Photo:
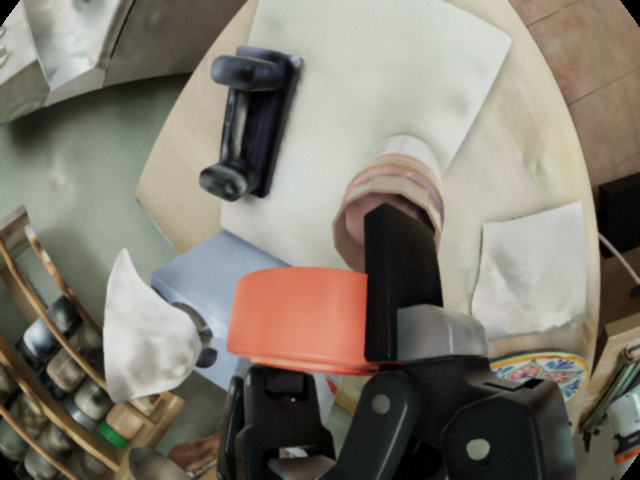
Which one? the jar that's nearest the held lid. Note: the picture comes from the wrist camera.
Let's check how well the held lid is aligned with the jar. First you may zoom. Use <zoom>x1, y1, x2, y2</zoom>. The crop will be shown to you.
<zoom>180, 100, 480, 400</zoom>
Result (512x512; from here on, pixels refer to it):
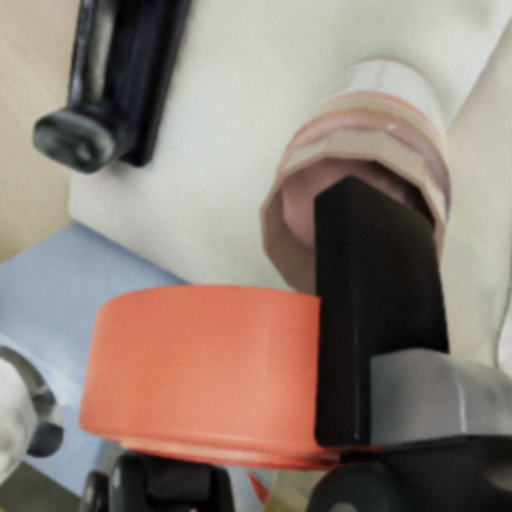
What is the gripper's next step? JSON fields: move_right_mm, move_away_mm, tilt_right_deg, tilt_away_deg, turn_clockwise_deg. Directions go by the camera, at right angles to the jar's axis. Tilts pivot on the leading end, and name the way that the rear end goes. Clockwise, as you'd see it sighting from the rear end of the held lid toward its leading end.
{"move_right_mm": 11.9, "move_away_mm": 0.0, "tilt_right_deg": -17, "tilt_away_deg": -23, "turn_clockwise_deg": 0}
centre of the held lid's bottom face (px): (247,347)
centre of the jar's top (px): (349,240)
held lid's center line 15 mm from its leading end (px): (239,429)
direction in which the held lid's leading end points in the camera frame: [0.10, -0.86, 0.50]
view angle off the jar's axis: 34.2°
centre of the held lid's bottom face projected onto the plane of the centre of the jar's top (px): (305,223)
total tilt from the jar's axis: 28.3°
